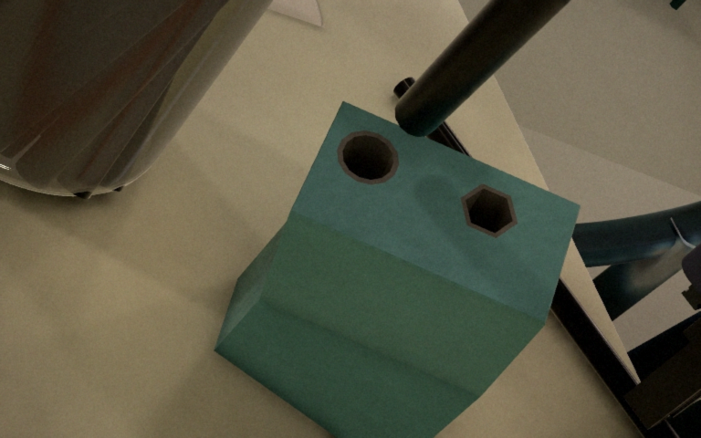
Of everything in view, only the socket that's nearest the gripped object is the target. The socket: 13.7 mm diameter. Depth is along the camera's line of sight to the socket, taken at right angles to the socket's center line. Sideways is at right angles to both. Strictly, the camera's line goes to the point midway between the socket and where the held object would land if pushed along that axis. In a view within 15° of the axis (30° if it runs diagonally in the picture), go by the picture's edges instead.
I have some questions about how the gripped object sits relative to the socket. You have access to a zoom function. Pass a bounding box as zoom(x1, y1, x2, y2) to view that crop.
zoom(290, 0, 570, 280)
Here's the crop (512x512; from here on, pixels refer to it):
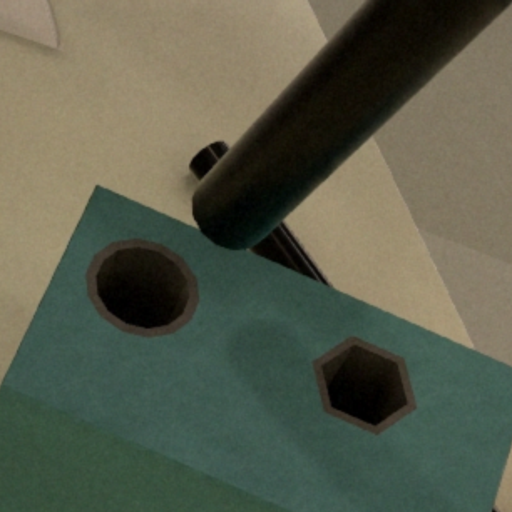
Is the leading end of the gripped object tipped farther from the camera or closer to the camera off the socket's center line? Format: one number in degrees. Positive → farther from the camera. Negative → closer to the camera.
+9
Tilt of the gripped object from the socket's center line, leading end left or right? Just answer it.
left
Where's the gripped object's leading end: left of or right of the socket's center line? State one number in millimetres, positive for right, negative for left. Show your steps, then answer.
Leading end at [231, 210], socket at [142, 287]
Gap along the axis ≈ 19.4 mm
Pushed straight in, it lands at [195, 286]
Its miss has a component of 47.6 px right
Scale that way ≈ 7.02 px/mm
Offset = 47.6 / 7.02 = 6.8 mm
Answer: +6.8
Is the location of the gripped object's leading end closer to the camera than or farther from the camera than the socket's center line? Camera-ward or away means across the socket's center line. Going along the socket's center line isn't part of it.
farther
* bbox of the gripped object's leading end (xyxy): [192, 170, 270, 250]
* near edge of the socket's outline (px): [126, 323]
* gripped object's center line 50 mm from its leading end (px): [392, 47]
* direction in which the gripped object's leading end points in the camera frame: [-0.31, 0.29, 0.91]
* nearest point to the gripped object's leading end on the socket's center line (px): [175, 211]
